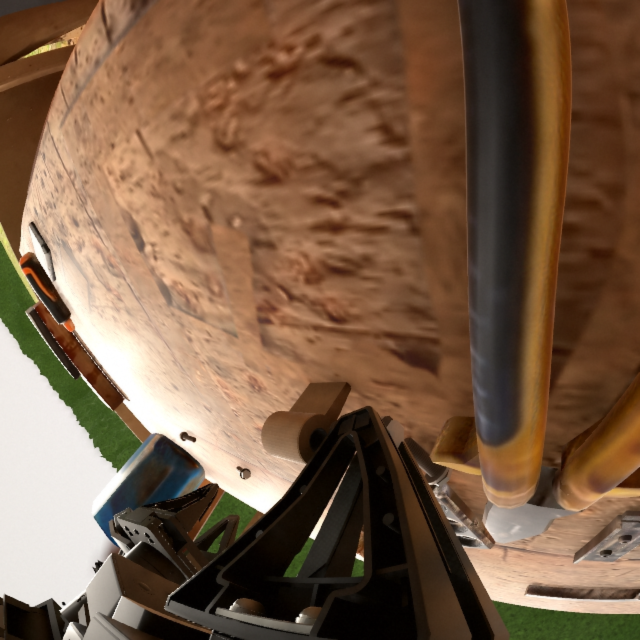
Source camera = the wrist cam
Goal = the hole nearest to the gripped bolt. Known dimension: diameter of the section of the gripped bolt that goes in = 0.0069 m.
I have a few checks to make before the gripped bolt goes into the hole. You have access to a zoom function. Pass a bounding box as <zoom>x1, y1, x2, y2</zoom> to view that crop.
<zoom>310, 380, 430, 500</zoom>
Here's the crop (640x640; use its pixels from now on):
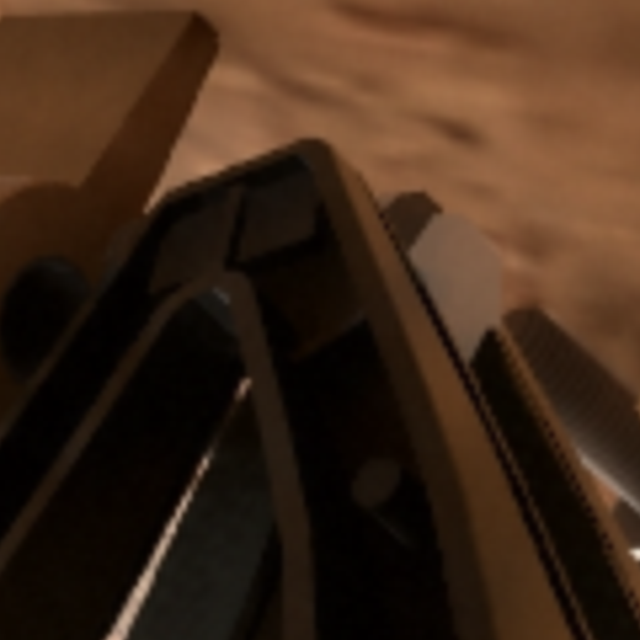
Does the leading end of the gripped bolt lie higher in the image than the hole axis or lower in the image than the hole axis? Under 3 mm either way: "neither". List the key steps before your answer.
Leading end at (129, 266), hole at (47, 323)
Gap along the axis ≈ 0.3 mm
Pushed straight in, it lands at (125, 265)
Its miss has a component of 66.9 px up in the image
Scale that way ≈ 14.56 px/mm
Offset = 66.9 / 14.56 = 4.6 mm
=> higher
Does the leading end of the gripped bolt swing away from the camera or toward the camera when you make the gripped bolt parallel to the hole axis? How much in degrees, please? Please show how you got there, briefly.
Leading end at (129, 266)
20 mm back along its center line: (381, 293)
If it were straight, that would be at (366, 287)
The difference has a component of 16.7 px away from the camera
At about 9.21 px/mm, that's 16.7 / 9.21 = 1.8 mm
Its rear end leans asin(1.8 / 20) = 5° that way, so its leading end points toward the camera
=> away, 5 degrees
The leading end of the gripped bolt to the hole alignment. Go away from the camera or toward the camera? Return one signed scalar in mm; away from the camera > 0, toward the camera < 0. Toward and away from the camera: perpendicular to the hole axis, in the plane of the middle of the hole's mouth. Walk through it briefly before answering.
Leading end at (129, 266), hole at (47, 323)
Gap along the axis ≈ 0.3 mm
Pushed straight in, it lands at (125, 265)
Its miss has a component of 70.3 px away from the camera
Scale that way ≈ 10.33 px/mm
Offset = 70.3 / 10.33 = 6.8 mm
=> -6.8
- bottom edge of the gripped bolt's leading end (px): (122, 315)
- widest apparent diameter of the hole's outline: 124 px
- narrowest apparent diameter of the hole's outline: 89 px
